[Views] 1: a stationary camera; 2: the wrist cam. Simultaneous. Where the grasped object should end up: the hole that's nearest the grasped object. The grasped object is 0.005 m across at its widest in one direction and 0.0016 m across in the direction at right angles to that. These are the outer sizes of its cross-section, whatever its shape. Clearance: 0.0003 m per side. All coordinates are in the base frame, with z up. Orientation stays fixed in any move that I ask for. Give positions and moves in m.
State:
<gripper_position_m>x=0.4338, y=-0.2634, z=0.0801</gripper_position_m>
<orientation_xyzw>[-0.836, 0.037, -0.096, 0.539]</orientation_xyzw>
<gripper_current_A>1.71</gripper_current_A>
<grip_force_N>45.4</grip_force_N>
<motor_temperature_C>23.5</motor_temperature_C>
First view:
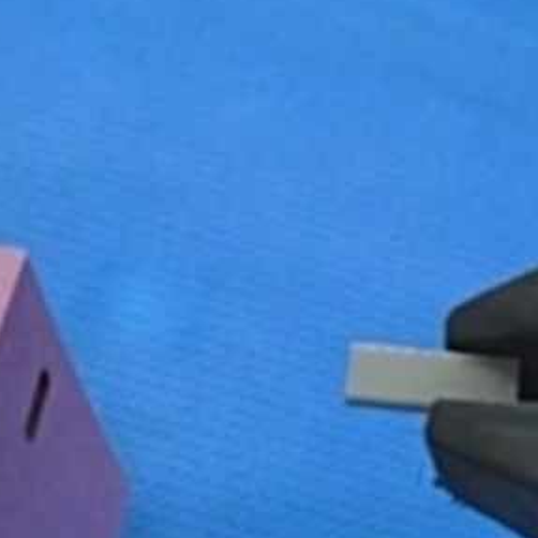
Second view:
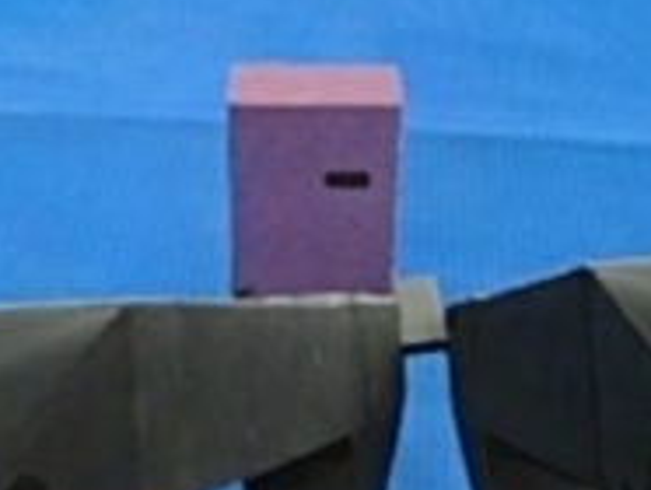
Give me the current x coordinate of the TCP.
0.4338
